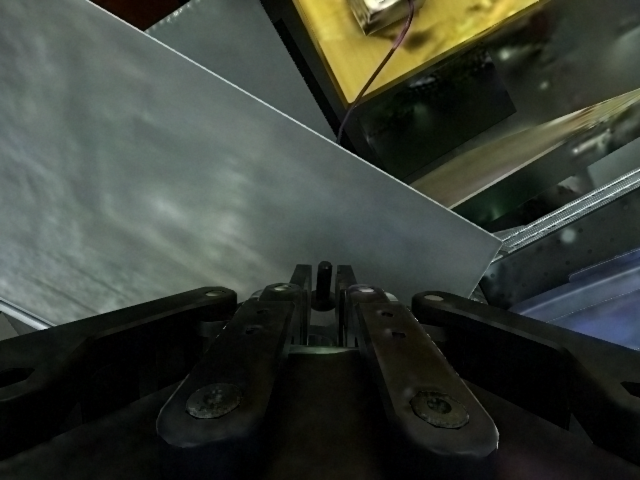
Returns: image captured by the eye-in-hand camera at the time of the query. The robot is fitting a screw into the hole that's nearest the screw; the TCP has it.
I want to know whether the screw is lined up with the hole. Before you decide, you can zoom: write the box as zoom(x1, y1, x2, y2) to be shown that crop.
zoom(250, 250, 390, 390)
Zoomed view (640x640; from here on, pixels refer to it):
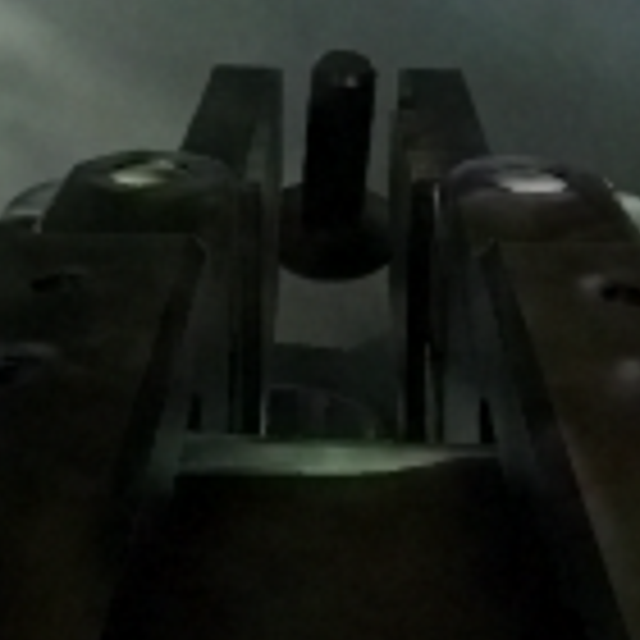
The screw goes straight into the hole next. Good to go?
No. Swing the screw's rear end 18° away from the viewer, pivoting on its leading end. Shift the screw 2.3 mm to the left. Then slide it straight in.
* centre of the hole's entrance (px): [291, 424]
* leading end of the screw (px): [327, 259]
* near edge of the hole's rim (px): [287, 464]
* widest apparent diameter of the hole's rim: 165 px
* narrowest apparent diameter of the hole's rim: 74 px
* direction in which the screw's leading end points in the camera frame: [-0.06, 0.91, 0.41]
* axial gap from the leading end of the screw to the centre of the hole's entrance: 16.9 mm
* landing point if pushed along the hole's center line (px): [315, 426]
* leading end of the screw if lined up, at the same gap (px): [303, 257]
